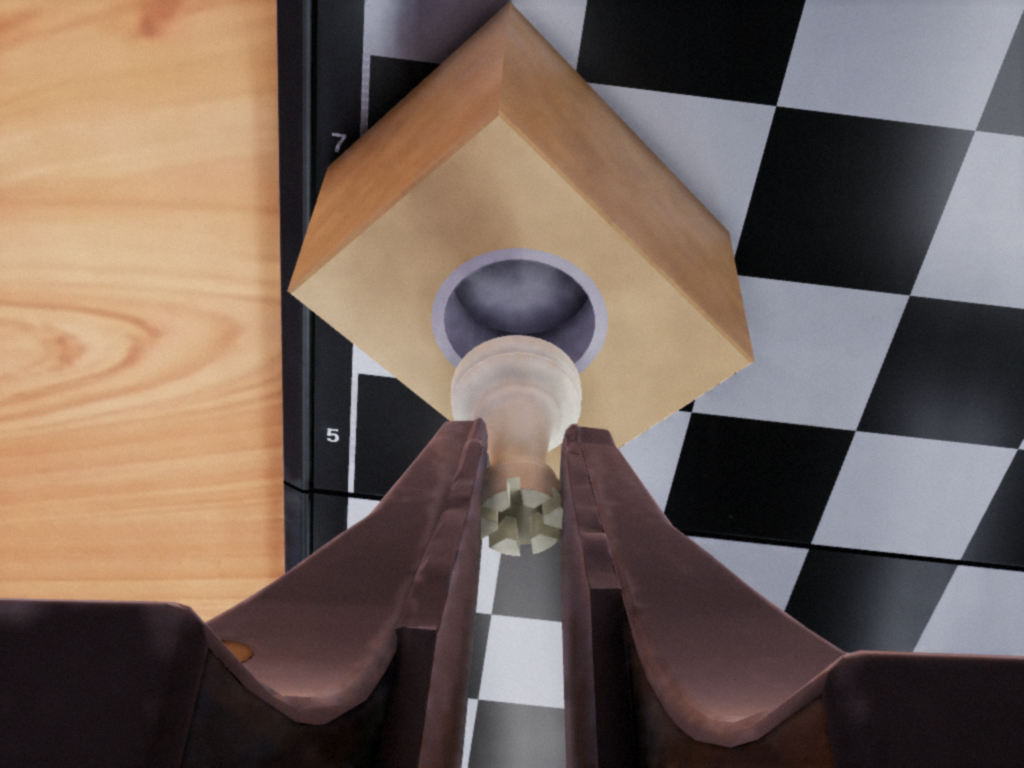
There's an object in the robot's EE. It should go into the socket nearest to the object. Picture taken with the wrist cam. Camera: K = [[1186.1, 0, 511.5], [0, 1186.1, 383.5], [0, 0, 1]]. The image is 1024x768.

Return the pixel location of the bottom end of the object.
(516, 387)
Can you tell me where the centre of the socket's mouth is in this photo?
(519, 323)
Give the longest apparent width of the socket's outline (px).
151 px
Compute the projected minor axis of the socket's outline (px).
122 px
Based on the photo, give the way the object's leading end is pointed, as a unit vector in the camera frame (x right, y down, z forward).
[-0.02, -0.60, 0.80]
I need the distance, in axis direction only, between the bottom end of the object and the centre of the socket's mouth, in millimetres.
8.6 mm
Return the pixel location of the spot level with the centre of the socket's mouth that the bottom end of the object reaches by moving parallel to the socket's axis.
(518, 349)
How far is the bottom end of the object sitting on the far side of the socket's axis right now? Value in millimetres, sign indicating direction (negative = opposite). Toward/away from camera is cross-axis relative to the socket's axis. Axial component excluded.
4.7
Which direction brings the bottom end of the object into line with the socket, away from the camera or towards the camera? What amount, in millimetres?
towards, 4.7 mm
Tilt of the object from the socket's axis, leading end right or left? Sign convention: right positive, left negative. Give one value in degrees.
-3
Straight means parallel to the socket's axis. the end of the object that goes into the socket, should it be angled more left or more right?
right
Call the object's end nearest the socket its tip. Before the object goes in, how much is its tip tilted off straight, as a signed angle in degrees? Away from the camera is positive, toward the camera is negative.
+3°
